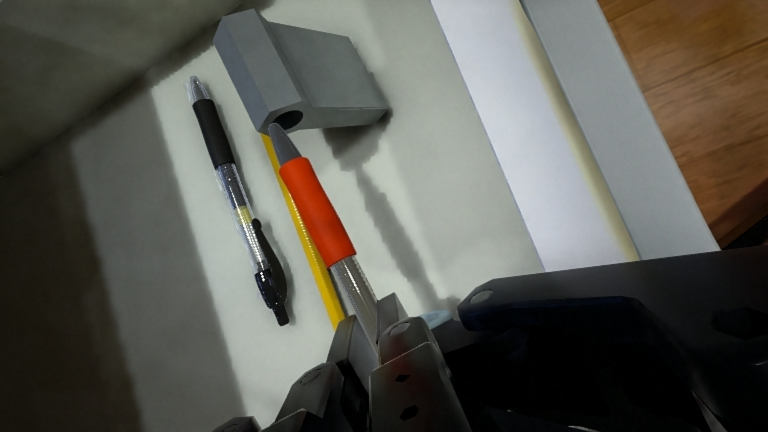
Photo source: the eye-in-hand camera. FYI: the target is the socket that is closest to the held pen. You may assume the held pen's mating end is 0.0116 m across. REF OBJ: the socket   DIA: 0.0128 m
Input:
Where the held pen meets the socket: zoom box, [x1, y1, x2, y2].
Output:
[210, 60, 370, 220]
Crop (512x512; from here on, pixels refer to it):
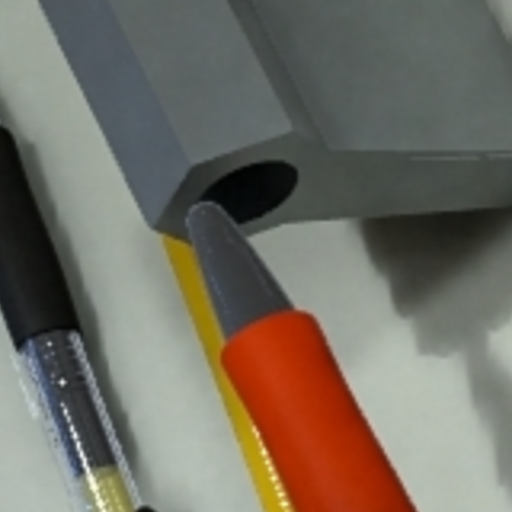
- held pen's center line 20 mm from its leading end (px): [277, 359]

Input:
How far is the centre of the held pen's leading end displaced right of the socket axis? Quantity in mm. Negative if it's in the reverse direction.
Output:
-5.4
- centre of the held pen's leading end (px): [202, 210]
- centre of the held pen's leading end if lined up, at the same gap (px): [250, 200]
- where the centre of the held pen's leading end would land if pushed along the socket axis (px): [199, 205]

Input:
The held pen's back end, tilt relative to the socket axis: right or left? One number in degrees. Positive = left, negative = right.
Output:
0
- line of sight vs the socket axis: 62 degrees
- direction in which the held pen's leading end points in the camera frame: [-0.47, -0.86, 0.19]
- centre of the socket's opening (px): [247, 194]

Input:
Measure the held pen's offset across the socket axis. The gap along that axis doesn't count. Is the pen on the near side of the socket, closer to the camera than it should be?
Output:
Yes
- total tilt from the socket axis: 1 degree
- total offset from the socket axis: 6.0 mm
